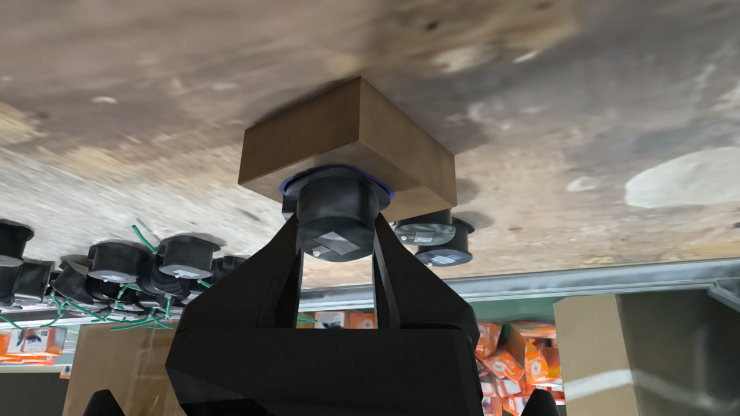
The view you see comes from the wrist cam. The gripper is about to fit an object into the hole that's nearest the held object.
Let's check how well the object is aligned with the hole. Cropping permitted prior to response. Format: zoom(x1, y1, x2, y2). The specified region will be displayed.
zoom(230, 120, 430, 320)
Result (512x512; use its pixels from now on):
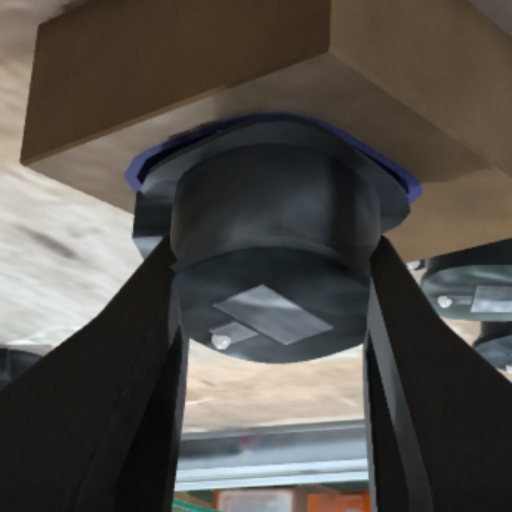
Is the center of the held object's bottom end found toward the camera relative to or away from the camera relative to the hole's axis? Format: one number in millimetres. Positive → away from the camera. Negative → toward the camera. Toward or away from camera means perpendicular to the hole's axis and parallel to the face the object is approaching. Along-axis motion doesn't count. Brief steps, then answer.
Leading end at (269, 196), hole at (268, 183)
Gap along the axis ≈ 3.9 mm
Pushed straight in, it lands at (270, 174)
Its miss has a component of 9.9 px toward the camera
Scale that way ≈ 2.64 px/mm
Offset = 9.9 / 2.64 = 3.8 mm
Final answer: -3.8
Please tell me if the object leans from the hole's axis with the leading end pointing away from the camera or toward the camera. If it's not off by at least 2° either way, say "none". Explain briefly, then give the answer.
Leading end at (269, 196)
20 mm back along its center line: (265, 311)
If it were straight, that would be at (263, 318)
The difference has a component of 6.4 px toward the camera
At about 2.12 px/mm, that's 6.4 / 2.12 = 3.0 mm
Its rear end leans asin(3.0 / 20) = 9° that way, so its leading end points away from the camera
Final answer: away
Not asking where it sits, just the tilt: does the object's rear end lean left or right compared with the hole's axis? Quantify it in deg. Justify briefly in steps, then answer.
Leading end at (269, 196)
20 mm back along its center line: (265, 311)
If it were straight, that would be at (263, 318)
The difference has a component of 1.8 px right
At about 6.76 px/mm, that's 1.8 / 6.76 = 0.3 mm
Its rear end leans asin(0.3 / 20) = 1° that way, so its leading end points left
Final answer: right, 1°
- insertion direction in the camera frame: [0.02, -0.92, 0.39]
